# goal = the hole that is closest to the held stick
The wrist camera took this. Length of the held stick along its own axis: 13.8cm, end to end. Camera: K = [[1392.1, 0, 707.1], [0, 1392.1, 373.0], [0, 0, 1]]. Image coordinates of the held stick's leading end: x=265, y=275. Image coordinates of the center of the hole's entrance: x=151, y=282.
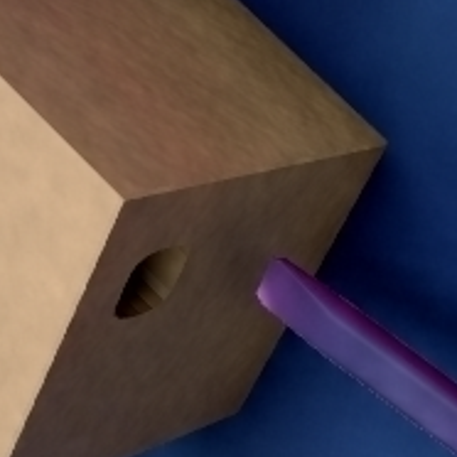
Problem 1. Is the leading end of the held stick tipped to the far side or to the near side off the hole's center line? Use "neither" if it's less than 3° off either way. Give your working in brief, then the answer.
If it were straight, the held stick would be seen about 66° from end-on
It's seen about 68° from end-on
Its rear end leans 68 - 66 = 2° to the far side, so its leading end points to the near side
Answer: neither

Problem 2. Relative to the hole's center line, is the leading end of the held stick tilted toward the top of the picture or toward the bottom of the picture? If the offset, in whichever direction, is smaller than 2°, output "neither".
down

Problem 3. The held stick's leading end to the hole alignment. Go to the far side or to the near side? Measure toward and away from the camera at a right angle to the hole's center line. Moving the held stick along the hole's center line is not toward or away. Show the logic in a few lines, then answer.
Leading end at x=265, y=275, hole at x=151, y=282
Gap along the axis ≈ 11.8 mm
Pushed straight in, it lands at x=202, y=212
Its miss has a component of 19.2 px to the near side
Scale that way ≈ 3.76 px/mm
Offset = 19.2 / 3.76 = 5.1 mm
Answer: far side
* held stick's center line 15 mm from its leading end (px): x=359, y=346
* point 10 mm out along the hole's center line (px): x=204, y=335
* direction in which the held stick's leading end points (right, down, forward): [-0.80, -0.59, 0.10]
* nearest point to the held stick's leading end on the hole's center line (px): x=213, y=344
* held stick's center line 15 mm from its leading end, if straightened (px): x=348, y=356
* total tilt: 7°
